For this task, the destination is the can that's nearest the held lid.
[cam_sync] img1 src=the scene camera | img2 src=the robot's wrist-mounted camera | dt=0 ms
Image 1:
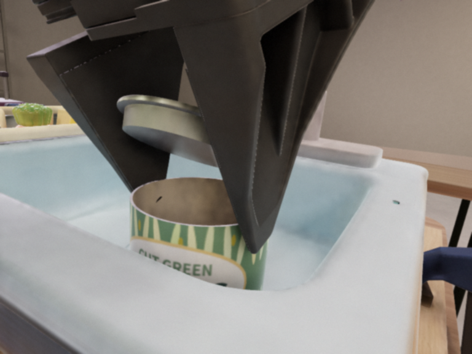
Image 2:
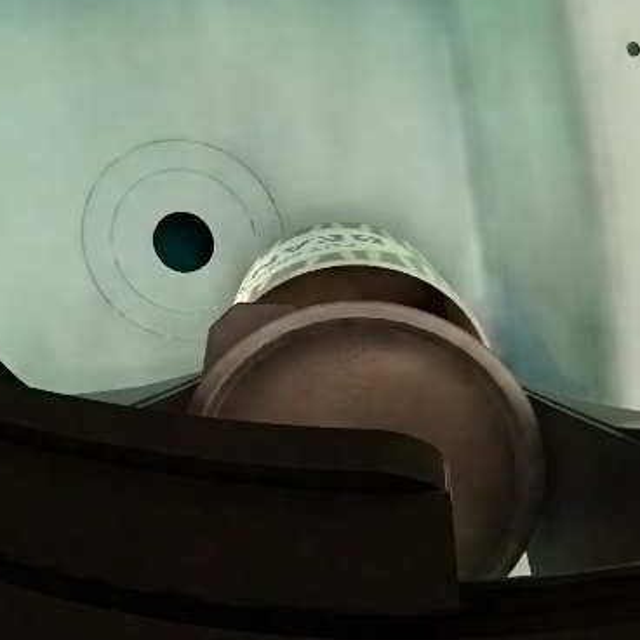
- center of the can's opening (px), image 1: (203, 197)
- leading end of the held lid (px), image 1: (193, 152)
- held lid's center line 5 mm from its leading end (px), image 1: (196, 140)
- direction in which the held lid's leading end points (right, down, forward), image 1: [-0.28, 0.95, -0.11]
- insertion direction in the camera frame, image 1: [-0.09, 0.96, 0.27]
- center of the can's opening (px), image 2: (353, 396)
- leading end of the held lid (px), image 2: (359, 471)
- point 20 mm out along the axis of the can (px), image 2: (360, 435)
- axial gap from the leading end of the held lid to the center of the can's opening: 20.9 mm
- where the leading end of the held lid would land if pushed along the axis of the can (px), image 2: (352, 427)
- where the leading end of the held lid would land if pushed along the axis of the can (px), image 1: (190, 200)

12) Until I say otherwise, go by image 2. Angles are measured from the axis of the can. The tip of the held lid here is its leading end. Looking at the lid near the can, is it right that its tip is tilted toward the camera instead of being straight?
No

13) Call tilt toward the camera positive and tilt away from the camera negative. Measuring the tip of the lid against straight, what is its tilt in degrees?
-25°

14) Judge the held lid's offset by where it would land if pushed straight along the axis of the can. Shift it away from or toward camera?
Toward

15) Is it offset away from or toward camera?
Away

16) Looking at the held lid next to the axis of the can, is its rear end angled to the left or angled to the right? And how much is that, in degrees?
left, 1°
